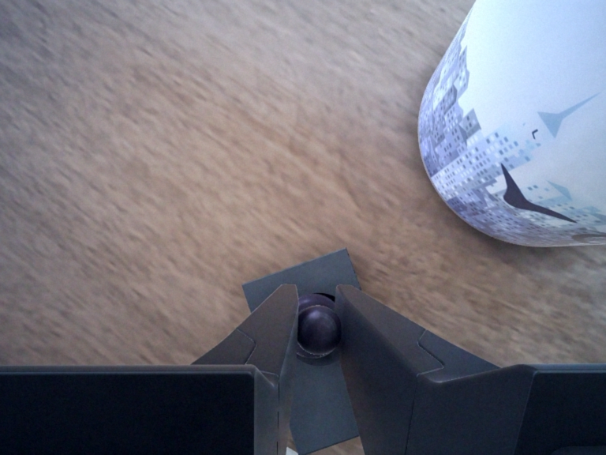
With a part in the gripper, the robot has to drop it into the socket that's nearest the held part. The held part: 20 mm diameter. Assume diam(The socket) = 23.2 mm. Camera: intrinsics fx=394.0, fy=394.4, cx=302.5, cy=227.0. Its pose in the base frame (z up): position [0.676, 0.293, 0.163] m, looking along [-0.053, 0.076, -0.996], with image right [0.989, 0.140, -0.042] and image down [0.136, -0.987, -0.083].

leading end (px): (312, 325)
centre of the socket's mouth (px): (318, 329)
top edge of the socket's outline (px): (318, 292)
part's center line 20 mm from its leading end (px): (316, 328)
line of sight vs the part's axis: 4°
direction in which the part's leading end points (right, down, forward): [-0.03, 0.20, 0.98]
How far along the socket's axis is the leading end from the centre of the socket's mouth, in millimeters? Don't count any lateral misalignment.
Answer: Hard to tell when looking along the axis: roughly 0 to 6 mm. A look from the side would help.
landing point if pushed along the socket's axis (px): (312, 324)
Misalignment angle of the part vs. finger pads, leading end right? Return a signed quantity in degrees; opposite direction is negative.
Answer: 2
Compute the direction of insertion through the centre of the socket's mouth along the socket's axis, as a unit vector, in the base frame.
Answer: [0.00, 0.00, -1.00]
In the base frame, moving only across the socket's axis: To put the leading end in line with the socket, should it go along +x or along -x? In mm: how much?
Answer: 2.2 mm +x
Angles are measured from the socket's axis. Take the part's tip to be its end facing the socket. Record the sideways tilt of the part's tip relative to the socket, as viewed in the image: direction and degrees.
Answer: Left, 4°
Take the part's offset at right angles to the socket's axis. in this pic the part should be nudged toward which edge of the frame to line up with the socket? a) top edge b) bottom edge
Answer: b
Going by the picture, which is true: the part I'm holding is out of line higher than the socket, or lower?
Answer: higher
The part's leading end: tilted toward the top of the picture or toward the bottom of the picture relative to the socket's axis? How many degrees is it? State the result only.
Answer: 7° down
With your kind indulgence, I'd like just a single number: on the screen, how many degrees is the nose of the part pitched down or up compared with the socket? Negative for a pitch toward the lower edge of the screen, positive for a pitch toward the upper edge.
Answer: -7°
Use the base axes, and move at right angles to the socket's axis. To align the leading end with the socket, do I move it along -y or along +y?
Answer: -y
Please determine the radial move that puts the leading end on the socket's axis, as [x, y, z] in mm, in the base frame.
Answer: [2.2, -1.1, 0.0]
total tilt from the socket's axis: 8°
